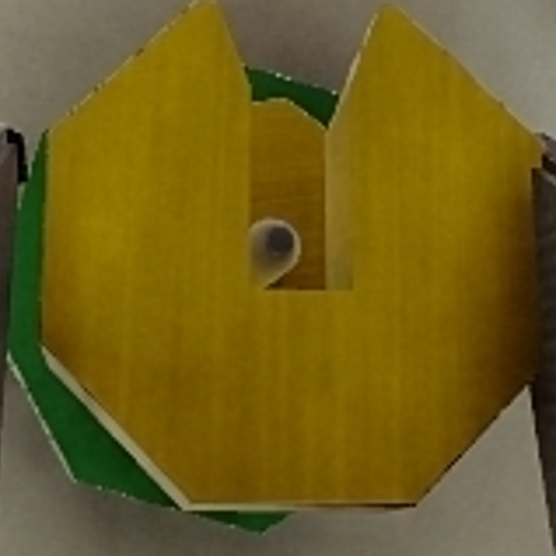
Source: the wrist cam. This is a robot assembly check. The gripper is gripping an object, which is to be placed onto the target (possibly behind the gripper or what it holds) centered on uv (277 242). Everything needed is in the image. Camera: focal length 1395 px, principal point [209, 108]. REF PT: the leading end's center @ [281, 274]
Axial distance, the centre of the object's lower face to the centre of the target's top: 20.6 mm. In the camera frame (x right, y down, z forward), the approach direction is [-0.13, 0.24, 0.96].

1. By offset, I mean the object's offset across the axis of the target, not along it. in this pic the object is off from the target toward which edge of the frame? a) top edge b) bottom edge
b
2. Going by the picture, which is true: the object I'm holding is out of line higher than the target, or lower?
lower
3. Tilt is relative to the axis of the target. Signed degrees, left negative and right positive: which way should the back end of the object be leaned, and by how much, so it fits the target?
+4°
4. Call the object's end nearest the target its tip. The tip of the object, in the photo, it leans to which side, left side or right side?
right
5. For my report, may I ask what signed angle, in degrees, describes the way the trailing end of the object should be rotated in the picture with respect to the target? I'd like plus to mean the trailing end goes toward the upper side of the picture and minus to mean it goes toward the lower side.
-4°
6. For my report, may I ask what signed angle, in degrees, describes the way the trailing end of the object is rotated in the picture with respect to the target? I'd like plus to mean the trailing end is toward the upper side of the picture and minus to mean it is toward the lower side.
+4°
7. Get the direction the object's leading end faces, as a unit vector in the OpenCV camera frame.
[-0.06, 0.31, 0.95]
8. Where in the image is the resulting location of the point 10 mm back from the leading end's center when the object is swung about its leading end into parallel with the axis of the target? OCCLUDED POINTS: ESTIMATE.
[306, 256]
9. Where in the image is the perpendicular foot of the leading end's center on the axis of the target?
[324, 203]
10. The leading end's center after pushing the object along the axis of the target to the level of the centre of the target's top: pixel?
[241, 303]
